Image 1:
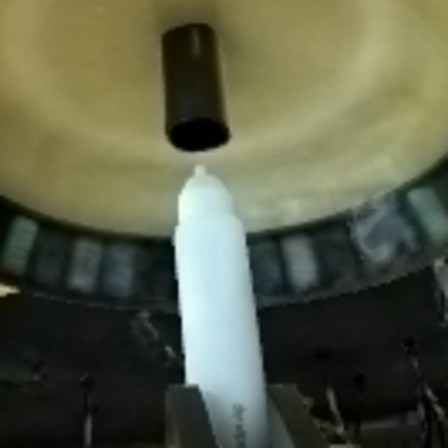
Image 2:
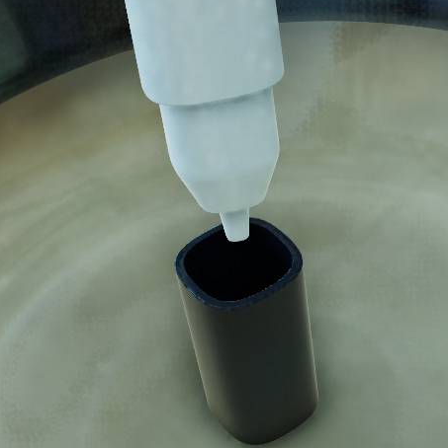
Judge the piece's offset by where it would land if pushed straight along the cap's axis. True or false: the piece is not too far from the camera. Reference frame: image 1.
False

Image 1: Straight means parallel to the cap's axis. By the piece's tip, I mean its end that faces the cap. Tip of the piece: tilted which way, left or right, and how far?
2.4° to the left

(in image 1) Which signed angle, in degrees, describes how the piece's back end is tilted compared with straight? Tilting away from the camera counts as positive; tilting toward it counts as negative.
-11.8°
